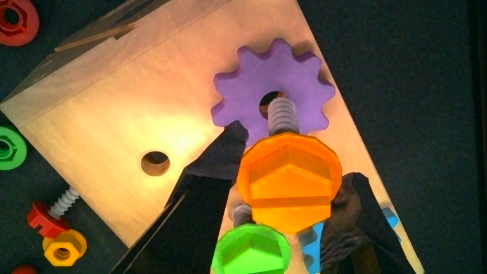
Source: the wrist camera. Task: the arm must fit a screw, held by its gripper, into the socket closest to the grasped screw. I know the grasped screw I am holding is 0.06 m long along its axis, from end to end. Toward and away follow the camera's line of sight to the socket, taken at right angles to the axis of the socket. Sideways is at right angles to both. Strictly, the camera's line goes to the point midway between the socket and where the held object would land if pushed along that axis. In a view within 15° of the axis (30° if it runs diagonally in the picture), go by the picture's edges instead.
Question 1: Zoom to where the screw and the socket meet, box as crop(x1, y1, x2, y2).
crop(240, 60, 340, 160)
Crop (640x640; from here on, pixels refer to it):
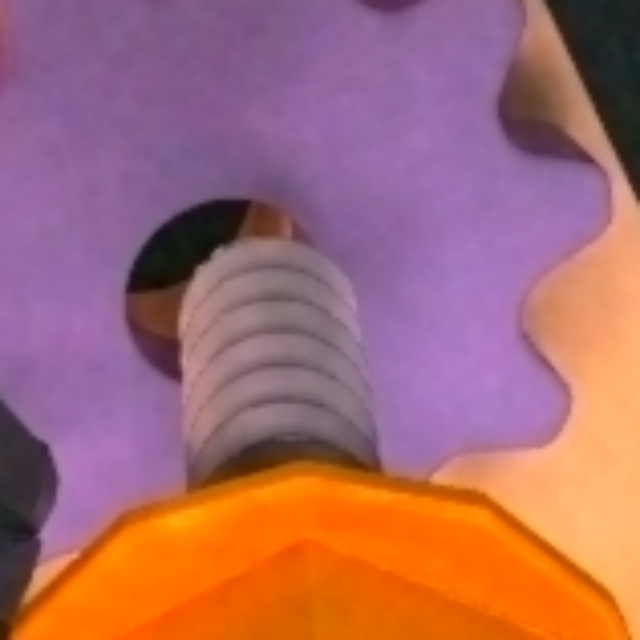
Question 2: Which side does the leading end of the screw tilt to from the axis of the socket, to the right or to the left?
Right
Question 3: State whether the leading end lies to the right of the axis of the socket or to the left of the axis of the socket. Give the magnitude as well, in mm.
Right, 2.0 mm
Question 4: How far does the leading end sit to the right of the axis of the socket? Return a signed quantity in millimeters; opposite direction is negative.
2.0
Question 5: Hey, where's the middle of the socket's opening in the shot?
(225, 295)
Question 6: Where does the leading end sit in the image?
(268, 307)
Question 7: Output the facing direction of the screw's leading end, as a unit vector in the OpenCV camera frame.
[0.03, -0.54, 0.84]
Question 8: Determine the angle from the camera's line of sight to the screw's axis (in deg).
29°
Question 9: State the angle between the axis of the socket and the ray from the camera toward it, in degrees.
26°
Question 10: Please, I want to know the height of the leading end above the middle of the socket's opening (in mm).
4.4 mm
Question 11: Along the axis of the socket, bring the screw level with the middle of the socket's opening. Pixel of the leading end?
(252, 282)
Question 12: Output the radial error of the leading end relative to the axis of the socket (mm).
2.0 mm
